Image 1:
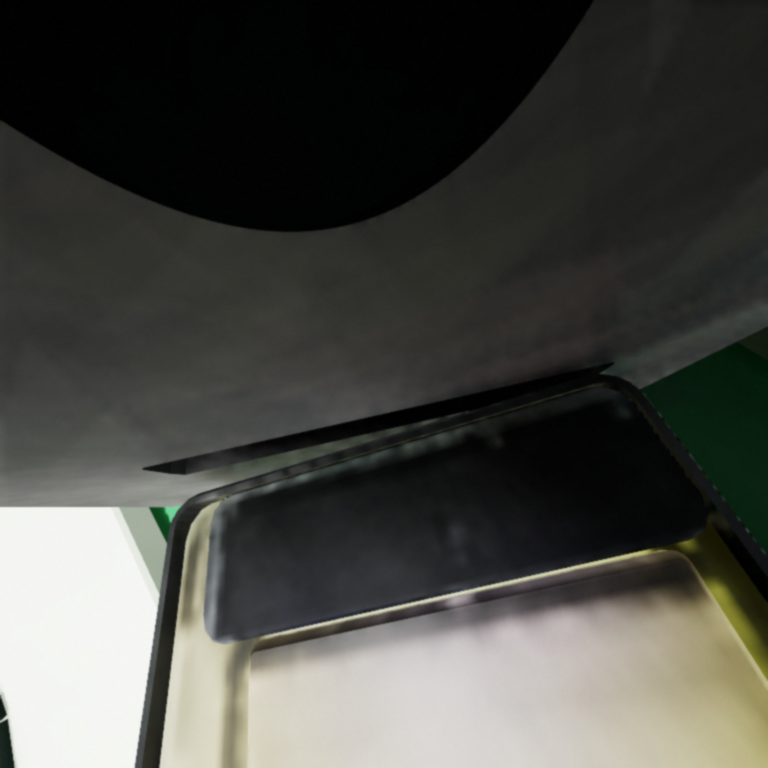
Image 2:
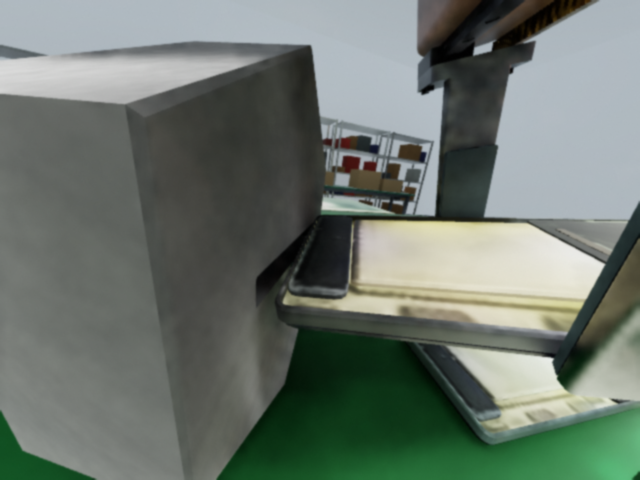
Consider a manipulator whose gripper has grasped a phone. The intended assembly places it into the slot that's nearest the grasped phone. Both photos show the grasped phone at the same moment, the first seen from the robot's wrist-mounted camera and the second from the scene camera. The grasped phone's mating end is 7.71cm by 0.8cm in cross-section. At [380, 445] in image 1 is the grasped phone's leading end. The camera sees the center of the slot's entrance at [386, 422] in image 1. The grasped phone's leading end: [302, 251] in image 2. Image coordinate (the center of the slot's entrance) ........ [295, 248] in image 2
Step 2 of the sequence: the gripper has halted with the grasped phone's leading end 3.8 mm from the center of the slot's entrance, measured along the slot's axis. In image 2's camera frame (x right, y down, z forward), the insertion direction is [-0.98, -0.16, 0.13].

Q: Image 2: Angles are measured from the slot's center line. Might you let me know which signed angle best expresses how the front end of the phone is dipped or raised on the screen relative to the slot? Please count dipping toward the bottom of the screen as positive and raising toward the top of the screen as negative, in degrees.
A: +7°

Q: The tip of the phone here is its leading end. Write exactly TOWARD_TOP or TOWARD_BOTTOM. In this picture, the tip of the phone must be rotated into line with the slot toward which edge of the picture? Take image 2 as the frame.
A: TOWARD_TOP

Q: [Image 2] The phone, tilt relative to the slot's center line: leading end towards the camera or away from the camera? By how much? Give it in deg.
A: 3 degrees away

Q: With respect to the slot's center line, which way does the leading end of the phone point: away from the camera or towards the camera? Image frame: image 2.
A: away

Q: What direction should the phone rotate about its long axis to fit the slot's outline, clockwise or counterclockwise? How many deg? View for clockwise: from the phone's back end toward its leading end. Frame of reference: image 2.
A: 11 degrees clockwise

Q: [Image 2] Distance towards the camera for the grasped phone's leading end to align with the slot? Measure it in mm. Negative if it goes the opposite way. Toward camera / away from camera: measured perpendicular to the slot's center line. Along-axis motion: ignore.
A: -1.7

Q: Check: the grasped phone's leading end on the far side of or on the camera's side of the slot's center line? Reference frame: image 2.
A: camera's side
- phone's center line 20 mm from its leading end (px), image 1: [409, 581]
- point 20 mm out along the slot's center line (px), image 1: [414, 547]
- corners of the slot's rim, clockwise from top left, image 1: [137, 469], [618, 361], [582, 385], [182, 475]
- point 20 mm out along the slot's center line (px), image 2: [337, 256]
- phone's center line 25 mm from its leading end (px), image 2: [357, 253]
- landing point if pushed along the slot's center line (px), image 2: [294, 249]
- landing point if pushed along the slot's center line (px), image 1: [376, 424]
